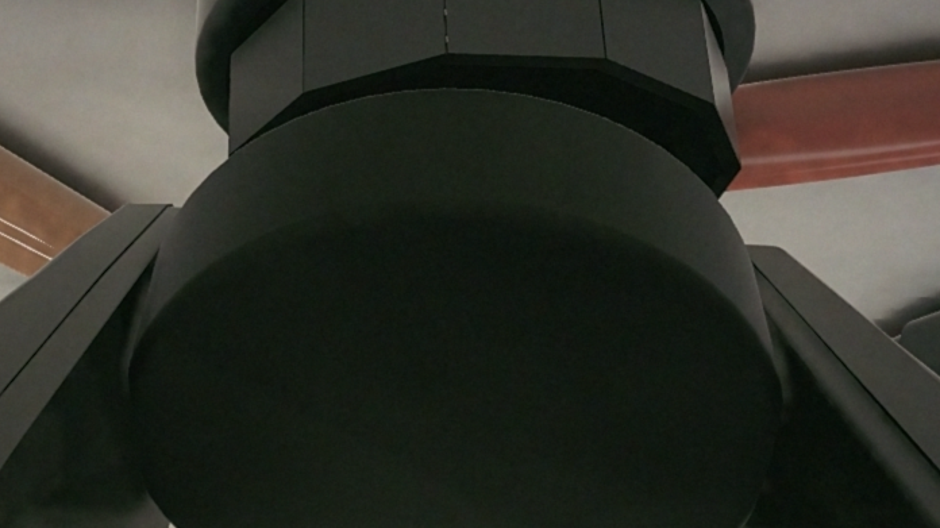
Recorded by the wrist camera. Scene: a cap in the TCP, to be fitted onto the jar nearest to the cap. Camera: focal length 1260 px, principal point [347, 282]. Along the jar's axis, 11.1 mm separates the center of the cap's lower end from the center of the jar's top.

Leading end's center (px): [447, 332]
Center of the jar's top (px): [477, 194]
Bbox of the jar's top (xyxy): [226, 53, 735, 291]
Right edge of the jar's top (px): [736, 179]
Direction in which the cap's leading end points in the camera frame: [0.07, -0.69, 0.72]
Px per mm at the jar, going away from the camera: 5.6
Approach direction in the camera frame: [-0.01, -0.92, 0.40]
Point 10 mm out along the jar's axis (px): [483, 308]
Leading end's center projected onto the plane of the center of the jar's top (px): [442, 207]
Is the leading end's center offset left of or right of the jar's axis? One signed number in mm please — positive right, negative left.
-2.9
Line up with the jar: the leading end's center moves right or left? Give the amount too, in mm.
Right, 2.9 mm
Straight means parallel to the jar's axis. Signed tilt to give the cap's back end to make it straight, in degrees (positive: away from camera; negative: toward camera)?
+23°
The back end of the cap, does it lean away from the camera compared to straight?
No
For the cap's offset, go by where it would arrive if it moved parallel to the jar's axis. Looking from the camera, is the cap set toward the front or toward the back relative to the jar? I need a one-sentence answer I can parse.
It is set toward the back.
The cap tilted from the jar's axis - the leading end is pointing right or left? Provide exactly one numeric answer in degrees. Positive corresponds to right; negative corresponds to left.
2
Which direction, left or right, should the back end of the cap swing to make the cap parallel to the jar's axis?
Right
